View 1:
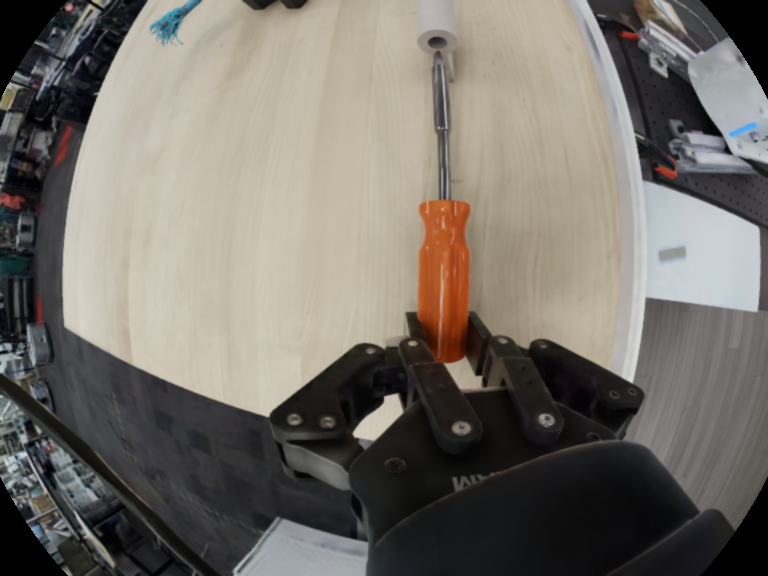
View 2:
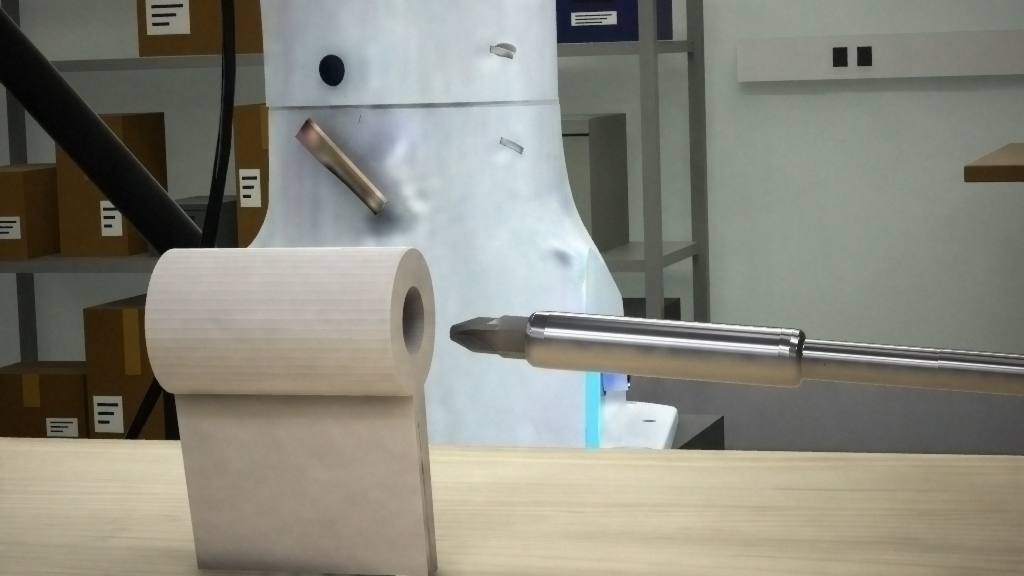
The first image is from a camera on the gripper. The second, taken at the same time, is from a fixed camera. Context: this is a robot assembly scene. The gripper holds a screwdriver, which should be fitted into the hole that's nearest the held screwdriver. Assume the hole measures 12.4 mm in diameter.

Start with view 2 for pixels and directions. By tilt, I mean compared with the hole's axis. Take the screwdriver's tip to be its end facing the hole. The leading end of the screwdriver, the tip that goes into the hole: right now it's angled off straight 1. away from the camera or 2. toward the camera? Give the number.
2

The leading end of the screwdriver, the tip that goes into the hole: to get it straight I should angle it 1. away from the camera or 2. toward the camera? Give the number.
1

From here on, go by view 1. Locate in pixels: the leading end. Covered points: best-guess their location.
[437, 51]

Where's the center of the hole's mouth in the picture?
[437, 42]

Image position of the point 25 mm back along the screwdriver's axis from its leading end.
[440, 81]

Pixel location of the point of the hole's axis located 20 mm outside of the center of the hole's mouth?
[438, 63]

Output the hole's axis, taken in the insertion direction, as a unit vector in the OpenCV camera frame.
[0.05, -1.00, -0.04]

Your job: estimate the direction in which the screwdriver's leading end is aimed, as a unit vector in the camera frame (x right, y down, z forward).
[0.01, -0.99, -0.11]

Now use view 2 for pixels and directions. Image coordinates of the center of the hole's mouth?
[413, 321]

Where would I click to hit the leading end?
[451, 332]

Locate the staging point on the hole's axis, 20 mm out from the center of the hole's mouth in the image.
[522, 321]

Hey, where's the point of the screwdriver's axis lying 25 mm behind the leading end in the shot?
[590, 343]

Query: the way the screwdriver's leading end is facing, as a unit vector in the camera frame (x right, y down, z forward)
[-0.97, -0.07, 0.24]

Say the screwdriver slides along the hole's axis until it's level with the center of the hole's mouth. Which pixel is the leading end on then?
[413, 332]

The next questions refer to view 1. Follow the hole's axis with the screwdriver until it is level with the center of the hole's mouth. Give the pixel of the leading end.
[437, 44]
